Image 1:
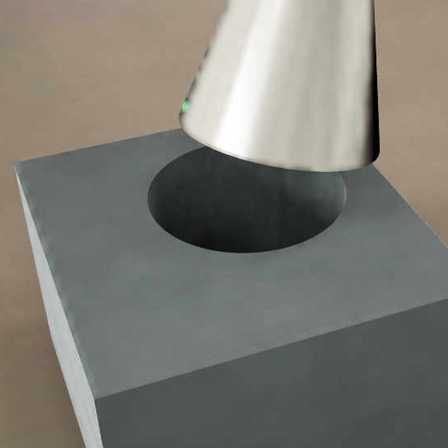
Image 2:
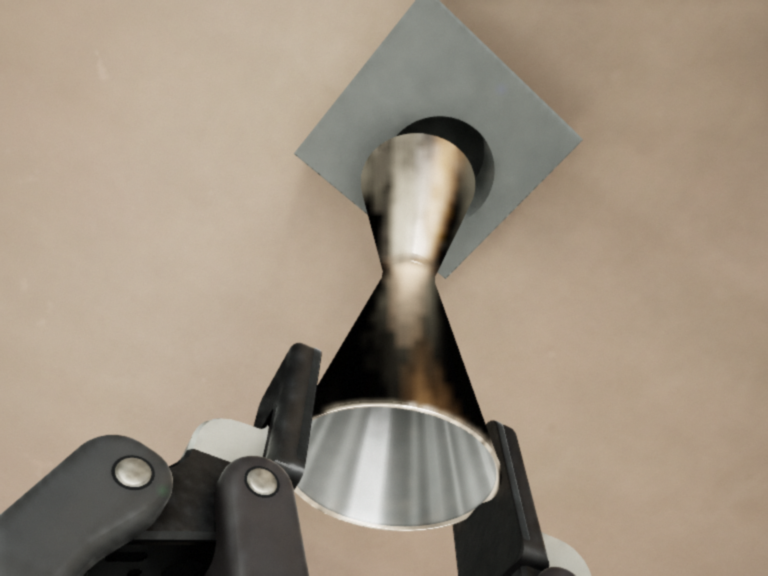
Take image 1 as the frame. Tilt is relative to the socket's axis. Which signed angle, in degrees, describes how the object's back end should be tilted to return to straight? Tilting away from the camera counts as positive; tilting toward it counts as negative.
-13°
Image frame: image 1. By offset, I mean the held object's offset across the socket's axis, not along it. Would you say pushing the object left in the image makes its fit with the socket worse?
No
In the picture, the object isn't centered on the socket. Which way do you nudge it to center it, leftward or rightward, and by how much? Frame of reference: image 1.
Leftward, 7 mm
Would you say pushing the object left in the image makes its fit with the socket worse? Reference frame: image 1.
No
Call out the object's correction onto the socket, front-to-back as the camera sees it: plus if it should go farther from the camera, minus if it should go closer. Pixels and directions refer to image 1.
+4 mm
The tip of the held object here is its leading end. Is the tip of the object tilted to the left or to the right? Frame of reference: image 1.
The tip is tilted to the left.
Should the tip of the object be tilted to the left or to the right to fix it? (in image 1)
The tip should be tilted to the right.
